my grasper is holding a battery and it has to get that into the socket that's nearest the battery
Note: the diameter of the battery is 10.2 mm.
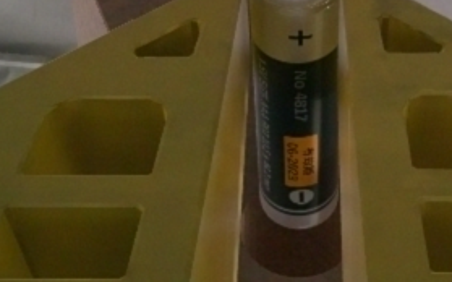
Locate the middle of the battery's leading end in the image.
(299, 197)
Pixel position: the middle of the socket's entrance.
(298, 225)
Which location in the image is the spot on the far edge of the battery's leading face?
(300, 163)
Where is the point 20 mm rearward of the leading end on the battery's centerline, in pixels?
(298, 101)
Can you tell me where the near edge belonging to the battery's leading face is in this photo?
(298, 232)
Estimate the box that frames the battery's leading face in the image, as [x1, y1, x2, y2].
[260, 163, 338, 232]
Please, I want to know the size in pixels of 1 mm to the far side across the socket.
6.2
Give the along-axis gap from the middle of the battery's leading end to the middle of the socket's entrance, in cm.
0.89
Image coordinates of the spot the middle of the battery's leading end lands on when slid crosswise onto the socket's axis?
(300, 184)
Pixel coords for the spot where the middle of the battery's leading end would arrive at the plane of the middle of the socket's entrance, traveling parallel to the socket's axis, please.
(297, 238)
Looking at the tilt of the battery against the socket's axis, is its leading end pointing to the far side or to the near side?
far side
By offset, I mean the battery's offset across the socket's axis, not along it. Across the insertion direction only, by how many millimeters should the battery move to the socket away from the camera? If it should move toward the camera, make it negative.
+2.0 mm
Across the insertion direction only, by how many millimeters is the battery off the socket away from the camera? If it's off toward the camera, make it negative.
-2.0 mm
